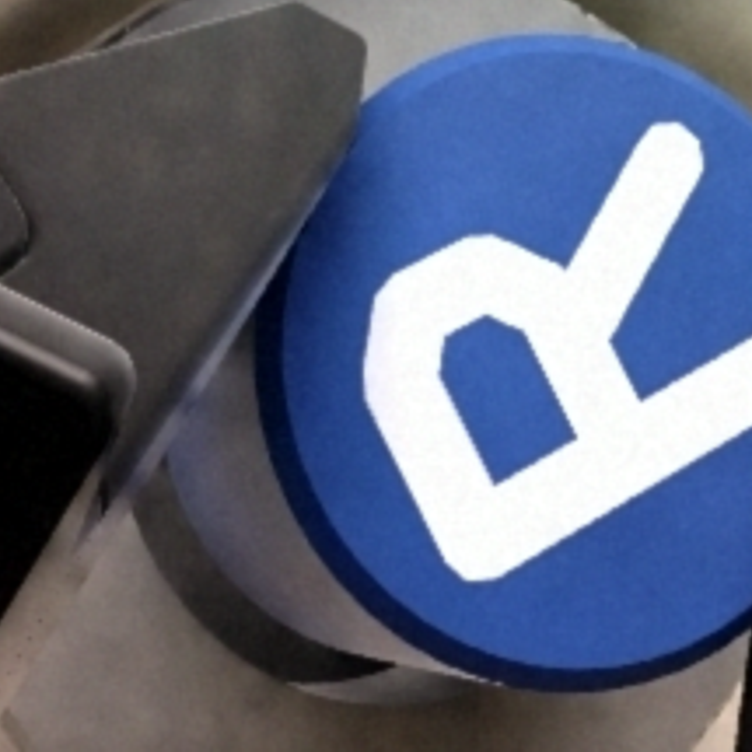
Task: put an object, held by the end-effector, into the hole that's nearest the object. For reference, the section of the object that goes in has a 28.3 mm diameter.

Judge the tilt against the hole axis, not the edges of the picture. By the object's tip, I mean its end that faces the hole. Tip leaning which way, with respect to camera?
Away from the camera.
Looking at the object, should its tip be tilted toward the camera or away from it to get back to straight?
toward
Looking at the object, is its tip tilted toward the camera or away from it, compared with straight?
away
